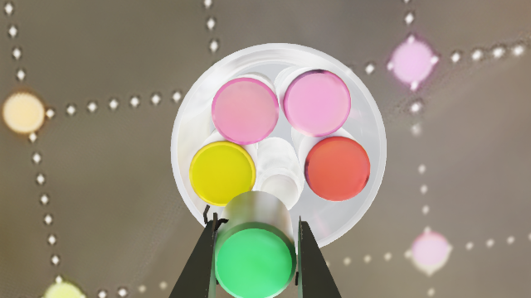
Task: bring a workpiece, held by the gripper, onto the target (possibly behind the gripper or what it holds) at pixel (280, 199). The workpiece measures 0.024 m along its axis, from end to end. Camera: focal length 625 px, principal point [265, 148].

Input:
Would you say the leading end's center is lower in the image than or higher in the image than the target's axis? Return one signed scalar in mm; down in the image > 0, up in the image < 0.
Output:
1.5
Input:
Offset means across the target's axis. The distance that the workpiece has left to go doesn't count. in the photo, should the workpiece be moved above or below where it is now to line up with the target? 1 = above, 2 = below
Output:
1
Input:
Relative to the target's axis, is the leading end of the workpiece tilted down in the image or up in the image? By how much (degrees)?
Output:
Up, 3°
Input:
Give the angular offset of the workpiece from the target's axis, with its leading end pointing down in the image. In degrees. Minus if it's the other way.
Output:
-3
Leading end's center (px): [255, 225]
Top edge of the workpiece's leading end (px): [255, 190]
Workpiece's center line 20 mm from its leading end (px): [254, 257]
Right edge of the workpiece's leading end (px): [291, 225]
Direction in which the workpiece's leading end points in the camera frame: [-0.01, -0.20, 0.98]
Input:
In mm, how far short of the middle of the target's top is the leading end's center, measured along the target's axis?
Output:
Can't tell exactly when looking along the axis: roughly 8 to 26 mm. A look from the side would settle it.
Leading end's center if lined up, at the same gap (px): [282, 218]
